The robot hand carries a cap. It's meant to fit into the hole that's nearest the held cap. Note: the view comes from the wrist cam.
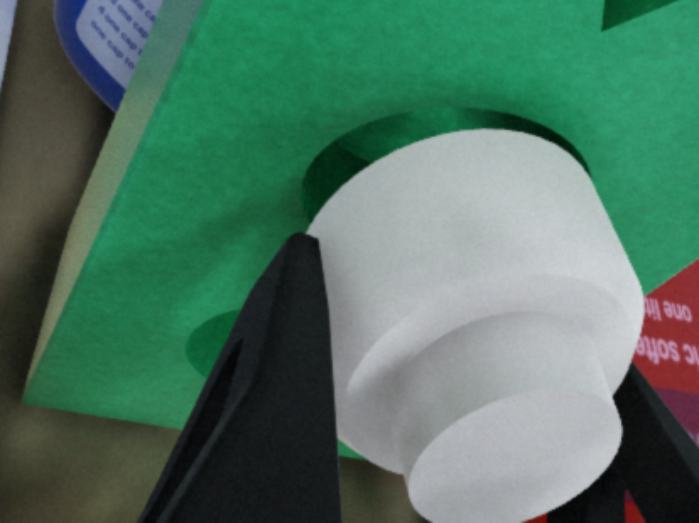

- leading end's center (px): (450, 254)
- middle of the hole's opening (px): (445, 199)
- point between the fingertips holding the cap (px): (448, 321)
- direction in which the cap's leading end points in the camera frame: [-0.21, -0.56, 0.81]
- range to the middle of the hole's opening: 15.7 cm
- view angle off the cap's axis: 49°
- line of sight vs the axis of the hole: 58°
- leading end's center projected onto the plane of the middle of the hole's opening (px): (448, 176)
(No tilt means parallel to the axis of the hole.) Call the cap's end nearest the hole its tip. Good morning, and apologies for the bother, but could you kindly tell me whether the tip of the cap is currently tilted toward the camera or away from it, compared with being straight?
Away
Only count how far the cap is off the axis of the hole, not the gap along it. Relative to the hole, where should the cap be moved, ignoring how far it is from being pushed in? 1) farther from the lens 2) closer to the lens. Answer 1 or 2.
1
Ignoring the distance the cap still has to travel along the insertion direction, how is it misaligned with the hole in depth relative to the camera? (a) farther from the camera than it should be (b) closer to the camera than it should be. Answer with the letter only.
b
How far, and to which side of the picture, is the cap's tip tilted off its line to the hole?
13° to the left
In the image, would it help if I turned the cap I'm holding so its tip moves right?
Yes
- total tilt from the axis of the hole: 18°
